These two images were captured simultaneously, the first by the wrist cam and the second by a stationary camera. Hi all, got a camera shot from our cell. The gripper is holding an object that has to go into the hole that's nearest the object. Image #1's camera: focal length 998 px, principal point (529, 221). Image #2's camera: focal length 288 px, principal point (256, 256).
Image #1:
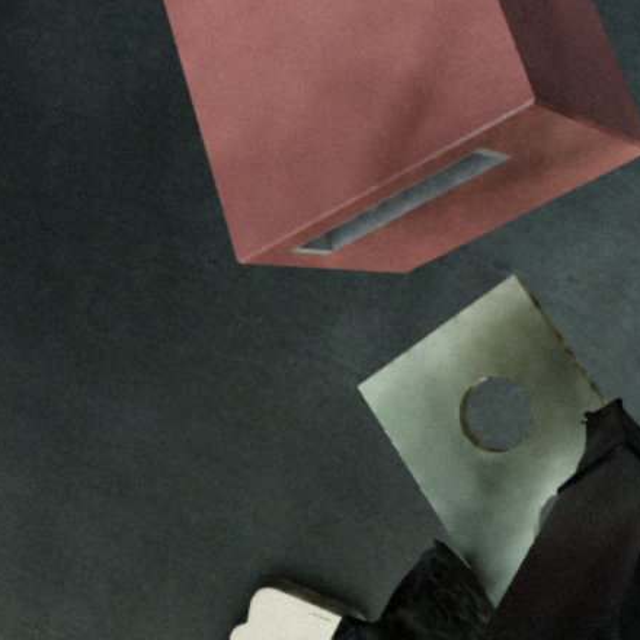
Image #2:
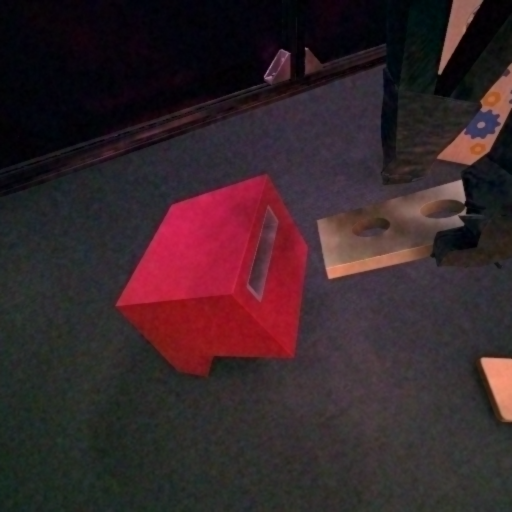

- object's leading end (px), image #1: (438, 330)
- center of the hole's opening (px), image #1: (398, 204)
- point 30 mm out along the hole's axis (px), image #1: (458, 386)
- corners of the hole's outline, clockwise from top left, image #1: (297, 247), (474, 152), (503, 160), (332, 250)
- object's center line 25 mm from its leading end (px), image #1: (528, 468)
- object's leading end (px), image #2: (321, 246)
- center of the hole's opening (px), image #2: (264, 249)
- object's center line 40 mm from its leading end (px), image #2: (459, 211)
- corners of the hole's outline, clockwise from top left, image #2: (267, 207), (277, 223), (261, 298), (248, 283)
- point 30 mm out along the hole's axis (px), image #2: (349, 234)
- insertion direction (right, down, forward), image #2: [-0.86, 0.15, 0.48]
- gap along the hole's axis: 20.5 mm
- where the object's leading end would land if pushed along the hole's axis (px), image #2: (266, 255)
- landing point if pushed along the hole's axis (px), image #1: (398, 209)

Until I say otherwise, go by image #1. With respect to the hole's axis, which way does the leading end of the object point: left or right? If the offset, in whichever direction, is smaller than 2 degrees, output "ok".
left

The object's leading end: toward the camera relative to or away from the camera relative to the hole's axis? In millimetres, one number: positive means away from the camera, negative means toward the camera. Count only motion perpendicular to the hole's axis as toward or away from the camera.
+2.3

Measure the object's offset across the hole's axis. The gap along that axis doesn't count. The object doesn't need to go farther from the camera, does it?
No, it doesn't.

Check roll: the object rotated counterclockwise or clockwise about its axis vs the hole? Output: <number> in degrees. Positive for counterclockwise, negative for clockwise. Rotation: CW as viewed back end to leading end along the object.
-14

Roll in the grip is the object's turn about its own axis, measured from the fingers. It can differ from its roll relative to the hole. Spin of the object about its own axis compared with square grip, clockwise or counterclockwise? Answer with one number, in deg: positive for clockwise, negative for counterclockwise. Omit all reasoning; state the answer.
+15

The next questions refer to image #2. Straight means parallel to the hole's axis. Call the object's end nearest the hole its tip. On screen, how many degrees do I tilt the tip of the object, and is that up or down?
4°, up
